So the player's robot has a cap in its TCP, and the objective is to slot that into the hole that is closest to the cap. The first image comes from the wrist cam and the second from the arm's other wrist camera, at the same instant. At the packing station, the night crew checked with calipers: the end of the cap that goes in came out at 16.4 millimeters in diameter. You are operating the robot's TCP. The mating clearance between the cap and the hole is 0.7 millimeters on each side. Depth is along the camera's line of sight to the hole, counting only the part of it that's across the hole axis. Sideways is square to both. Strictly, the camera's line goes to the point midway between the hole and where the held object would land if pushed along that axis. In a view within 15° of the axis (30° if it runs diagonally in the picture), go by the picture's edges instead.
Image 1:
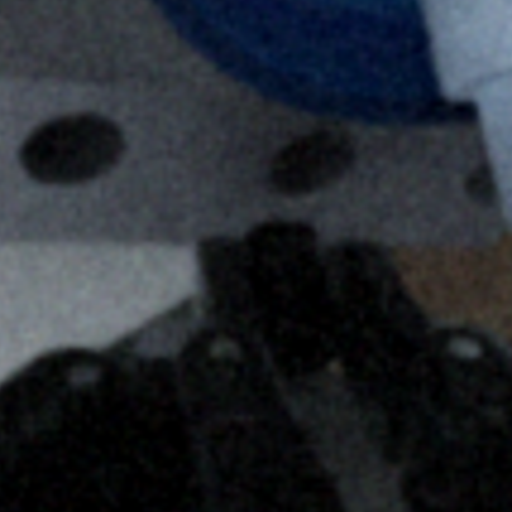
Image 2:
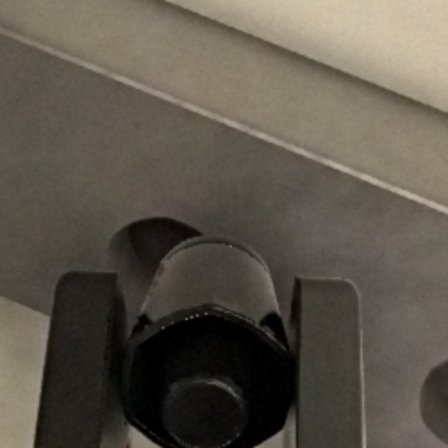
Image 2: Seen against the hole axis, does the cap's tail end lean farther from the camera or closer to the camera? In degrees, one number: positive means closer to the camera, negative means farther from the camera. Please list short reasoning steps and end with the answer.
Leading end at [213, 287]
20 mm back along its center line: [207, 373]
If it were straight, that would be at [168, 386]
The difference has a component of 25.7 px closer to the camera
At about 7.23 px/mm, that's 25.7 / 7.23 = 3.6 mm
Its tail end leans asin(3.6 / 20) = 10° that way, so its leading end points farther from the camera
Answer: 10
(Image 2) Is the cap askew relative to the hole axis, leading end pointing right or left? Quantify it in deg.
9° left
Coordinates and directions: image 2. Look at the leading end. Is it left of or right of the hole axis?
Right
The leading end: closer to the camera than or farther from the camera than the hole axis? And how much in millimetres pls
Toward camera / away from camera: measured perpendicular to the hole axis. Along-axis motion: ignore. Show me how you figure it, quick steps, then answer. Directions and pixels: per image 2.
Image 2: leading end at [213, 287], hole at [165, 273]
Image 1: leading end at [279, 239], hole at [312, 164]
Let g be the gap along the axis, d the offset away from image 2's camera, and s the offset to the right in image 2
s ≈ 6.4 mm
In image 2 it looks -1.3 mm out along the axis: 0.59 g + 0.81 d - 0.03 s = -1.3
In image 1 it looks 10.2 mm out along the axis: 0.81 g - 0.41 d - 0.42 s = 10.2
Solving: g = 11.1 mm, d = -9.5 mm
Answer: 9.5 mm closer
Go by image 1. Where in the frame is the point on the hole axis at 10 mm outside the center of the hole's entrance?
[330, 205]
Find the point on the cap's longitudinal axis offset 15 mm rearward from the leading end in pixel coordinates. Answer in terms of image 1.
[287, 314]
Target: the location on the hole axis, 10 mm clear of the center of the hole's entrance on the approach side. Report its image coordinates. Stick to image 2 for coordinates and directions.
[144, 313]
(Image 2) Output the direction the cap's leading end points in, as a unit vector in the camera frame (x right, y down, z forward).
[0.01, -0.33, 0.94]
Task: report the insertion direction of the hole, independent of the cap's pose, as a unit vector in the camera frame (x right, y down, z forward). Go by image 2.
[0.22, -0.42, 0.88]
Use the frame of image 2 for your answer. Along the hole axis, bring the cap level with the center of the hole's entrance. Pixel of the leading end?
[233, 243]
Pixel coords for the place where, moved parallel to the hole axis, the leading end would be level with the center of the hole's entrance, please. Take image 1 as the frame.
[261, 193]
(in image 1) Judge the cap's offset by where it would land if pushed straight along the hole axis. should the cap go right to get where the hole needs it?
yes
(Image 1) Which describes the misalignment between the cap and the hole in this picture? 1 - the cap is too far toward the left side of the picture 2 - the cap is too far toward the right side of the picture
1
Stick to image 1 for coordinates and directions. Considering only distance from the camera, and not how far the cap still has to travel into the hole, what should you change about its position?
Move it closer to the camera
